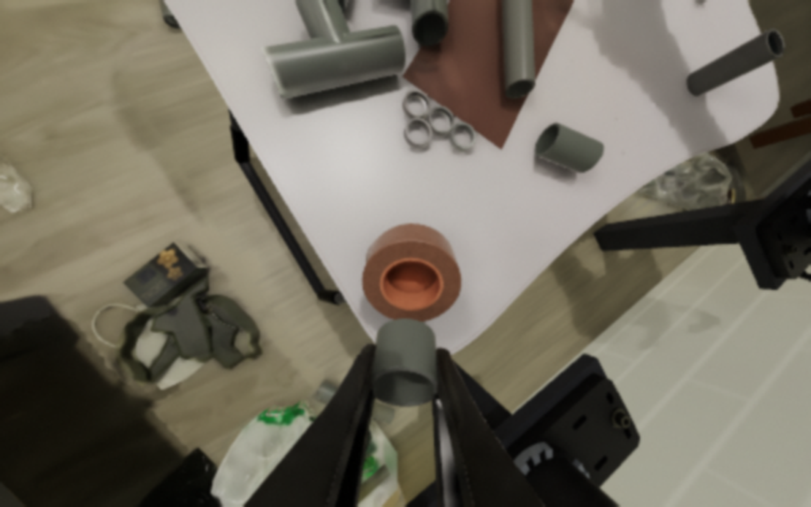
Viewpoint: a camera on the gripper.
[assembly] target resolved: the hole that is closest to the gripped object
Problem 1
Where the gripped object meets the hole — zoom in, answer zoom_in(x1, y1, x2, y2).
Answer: zoom_in(290, 230, 480, 420)
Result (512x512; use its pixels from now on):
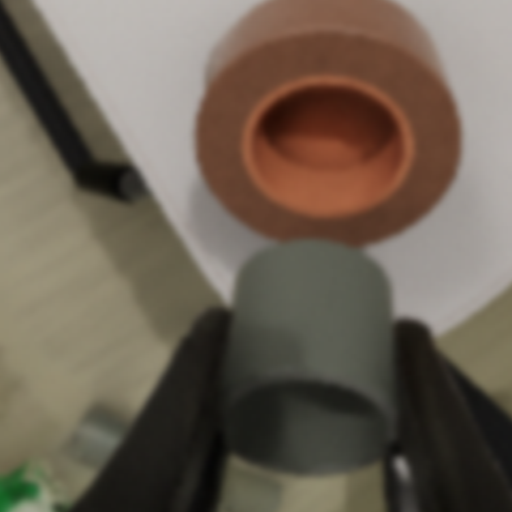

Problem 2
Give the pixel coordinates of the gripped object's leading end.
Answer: [312, 293]

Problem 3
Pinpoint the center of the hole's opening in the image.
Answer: [327, 150]

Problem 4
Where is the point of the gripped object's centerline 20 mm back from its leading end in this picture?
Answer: [307, 414]

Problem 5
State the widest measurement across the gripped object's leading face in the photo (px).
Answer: 159 px

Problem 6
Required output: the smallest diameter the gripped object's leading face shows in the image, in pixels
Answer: 104 px

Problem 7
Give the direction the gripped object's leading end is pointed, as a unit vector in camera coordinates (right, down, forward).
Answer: [0.04, -0.53, 0.85]

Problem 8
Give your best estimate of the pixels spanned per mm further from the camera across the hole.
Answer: 4.3

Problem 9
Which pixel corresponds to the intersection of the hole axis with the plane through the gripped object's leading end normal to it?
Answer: [326, 247]

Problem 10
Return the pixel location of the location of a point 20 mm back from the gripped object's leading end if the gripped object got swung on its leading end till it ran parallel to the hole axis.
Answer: [308, 407]

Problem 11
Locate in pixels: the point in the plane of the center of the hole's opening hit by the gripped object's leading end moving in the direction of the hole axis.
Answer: [316, 192]

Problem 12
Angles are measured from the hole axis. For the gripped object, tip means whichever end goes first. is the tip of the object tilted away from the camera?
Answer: no

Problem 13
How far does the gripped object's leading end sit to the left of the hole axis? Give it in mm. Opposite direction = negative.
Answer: 1.9

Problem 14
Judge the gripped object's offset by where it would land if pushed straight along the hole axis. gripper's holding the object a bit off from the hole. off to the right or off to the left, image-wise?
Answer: to the left

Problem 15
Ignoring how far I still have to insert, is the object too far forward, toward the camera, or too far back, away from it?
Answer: It's too far back.

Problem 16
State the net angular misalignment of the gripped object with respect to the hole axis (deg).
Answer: 5°
